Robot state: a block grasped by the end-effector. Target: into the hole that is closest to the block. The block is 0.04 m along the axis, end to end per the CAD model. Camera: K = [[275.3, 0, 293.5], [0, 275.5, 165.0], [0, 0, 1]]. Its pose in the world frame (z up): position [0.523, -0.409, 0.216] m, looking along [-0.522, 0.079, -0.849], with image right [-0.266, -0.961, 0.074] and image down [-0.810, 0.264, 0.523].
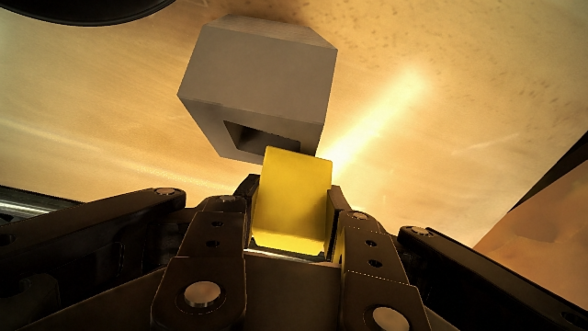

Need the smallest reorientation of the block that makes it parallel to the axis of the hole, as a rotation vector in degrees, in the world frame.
[-6, -8, 0]
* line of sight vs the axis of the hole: 70 degrees

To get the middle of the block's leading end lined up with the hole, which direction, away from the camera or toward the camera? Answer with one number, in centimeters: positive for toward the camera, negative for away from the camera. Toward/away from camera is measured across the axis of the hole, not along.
0.9

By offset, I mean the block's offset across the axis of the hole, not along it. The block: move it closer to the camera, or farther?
Closer
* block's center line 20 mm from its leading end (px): (293, 203)

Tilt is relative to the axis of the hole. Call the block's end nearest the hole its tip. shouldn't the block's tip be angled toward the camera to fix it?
yes

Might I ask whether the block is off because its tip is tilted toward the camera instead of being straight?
No
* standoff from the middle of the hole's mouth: 0.5 cm

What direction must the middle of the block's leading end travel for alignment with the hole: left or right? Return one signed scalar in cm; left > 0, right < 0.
1.9

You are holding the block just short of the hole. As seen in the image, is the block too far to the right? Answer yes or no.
Yes
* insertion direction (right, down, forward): [0.20, -0.93, 0.30]
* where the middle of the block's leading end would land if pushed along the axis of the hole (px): (300, 159)
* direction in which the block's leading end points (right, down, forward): [0.13, -0.88, 0.45]

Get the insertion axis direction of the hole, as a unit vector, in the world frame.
[0.55, -0.41, -0.73]
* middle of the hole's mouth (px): (265, 145)

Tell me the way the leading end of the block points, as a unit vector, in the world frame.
[0.45, -0.32, -0.84]
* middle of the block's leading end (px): (298, 167)

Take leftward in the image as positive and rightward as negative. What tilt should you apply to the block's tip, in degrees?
-3°

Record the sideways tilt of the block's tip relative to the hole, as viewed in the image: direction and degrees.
Left, 3°
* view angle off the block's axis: 63 degrees

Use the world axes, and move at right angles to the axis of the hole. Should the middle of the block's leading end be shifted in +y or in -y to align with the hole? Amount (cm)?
+y, 1.4 cm
